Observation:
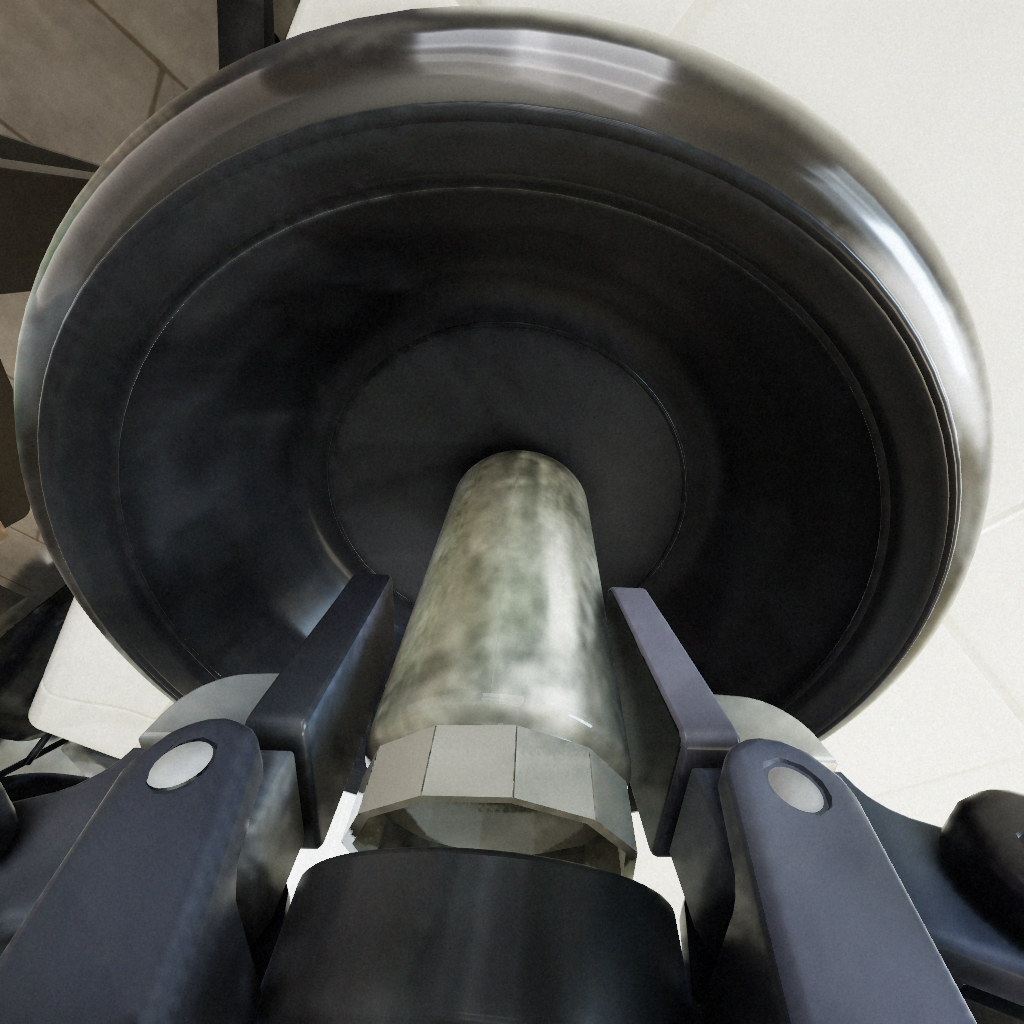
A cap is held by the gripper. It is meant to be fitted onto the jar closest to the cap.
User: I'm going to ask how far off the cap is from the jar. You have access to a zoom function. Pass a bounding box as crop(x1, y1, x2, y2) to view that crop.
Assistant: crop(200, 404, 820, 1024)
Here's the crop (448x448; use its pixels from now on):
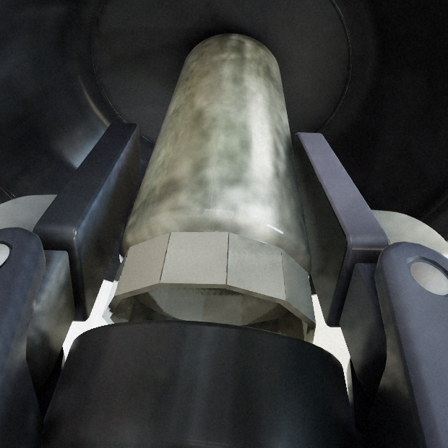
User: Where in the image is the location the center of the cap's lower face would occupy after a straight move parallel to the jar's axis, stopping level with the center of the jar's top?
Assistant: (208, 331)
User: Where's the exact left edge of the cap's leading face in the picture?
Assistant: (76, 350)
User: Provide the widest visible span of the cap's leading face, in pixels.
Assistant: 269 px
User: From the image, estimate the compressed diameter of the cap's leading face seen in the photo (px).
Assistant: 67 px
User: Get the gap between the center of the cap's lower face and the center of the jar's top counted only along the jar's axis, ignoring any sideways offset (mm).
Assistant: 4.2 mm
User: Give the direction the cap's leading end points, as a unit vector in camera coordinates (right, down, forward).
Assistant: [0.06, -0.59, 0.81]
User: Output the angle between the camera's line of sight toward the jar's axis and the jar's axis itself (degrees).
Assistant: 74 degrees
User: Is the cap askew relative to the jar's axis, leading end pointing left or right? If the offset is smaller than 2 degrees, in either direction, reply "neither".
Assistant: neither
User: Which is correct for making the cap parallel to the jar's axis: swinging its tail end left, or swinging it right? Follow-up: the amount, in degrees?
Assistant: 0 degrees
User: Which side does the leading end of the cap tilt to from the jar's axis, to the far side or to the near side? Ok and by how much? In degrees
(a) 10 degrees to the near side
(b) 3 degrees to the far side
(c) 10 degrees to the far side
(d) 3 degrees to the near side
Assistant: d
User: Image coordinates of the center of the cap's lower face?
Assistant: (206, 362)
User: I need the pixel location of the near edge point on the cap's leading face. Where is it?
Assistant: (209, 320)
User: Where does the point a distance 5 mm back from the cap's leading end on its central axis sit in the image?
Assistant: (202, 406)
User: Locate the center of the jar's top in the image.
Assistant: (208, 331)
